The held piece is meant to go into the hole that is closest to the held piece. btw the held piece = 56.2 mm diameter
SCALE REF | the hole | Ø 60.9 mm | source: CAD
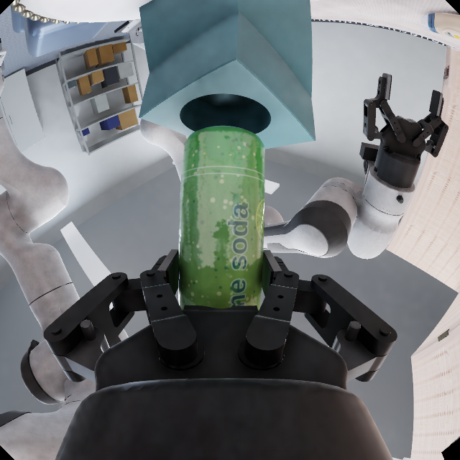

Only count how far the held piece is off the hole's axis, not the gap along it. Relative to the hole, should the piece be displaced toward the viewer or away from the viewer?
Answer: Toward the viewer
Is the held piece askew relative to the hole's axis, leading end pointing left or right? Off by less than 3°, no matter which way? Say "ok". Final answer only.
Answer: ok
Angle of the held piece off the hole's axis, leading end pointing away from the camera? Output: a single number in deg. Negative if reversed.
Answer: 0
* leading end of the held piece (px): (224, 140)
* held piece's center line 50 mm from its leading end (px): (222, 209)
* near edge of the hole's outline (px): (226, 93)
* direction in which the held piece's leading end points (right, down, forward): [0.03, -1.00, 0.00]
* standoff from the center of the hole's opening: 10.5 mm
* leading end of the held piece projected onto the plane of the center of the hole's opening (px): (225, 127)
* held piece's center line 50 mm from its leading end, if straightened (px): (221, 209)
